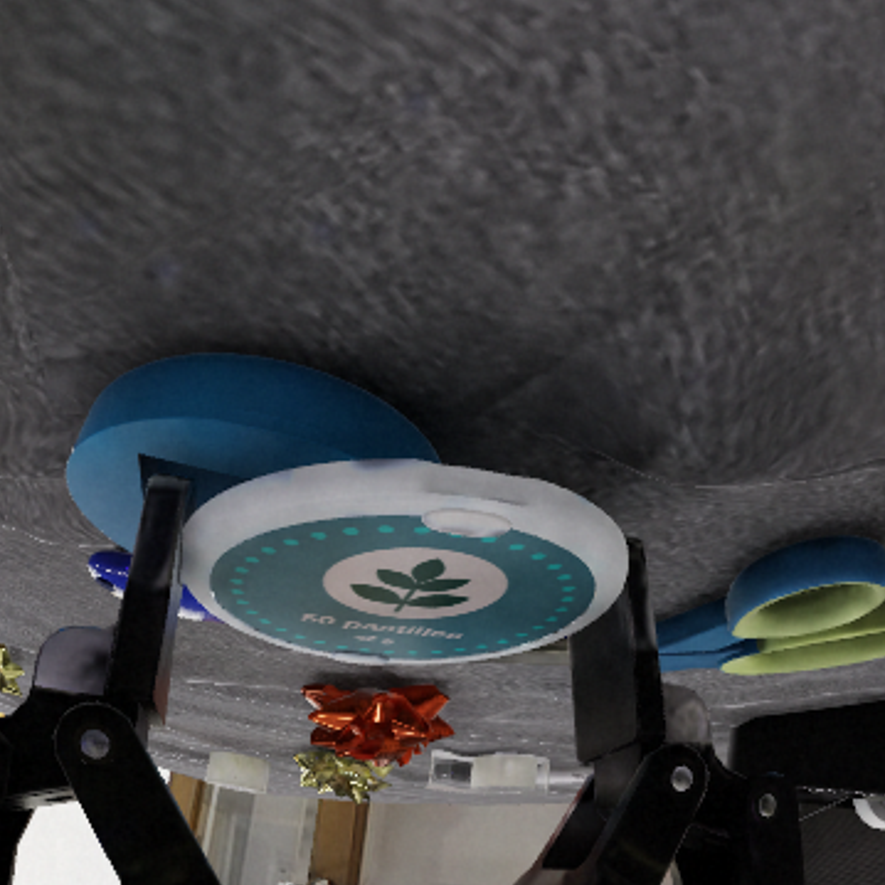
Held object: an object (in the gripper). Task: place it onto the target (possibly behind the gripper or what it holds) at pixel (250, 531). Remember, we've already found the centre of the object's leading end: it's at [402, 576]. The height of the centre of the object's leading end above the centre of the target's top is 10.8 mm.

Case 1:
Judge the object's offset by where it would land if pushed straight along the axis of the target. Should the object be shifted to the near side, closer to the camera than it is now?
No
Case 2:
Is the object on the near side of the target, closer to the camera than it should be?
Yes
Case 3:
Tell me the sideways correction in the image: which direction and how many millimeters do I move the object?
Left, 29.4 mm
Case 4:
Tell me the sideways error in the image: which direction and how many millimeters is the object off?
Right, 29.4 mm
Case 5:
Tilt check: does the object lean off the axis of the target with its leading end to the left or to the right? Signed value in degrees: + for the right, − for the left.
-4
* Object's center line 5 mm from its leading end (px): [402, 602]
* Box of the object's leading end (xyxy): [179, 456, 627, 644]
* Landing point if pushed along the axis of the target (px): [408, 522]
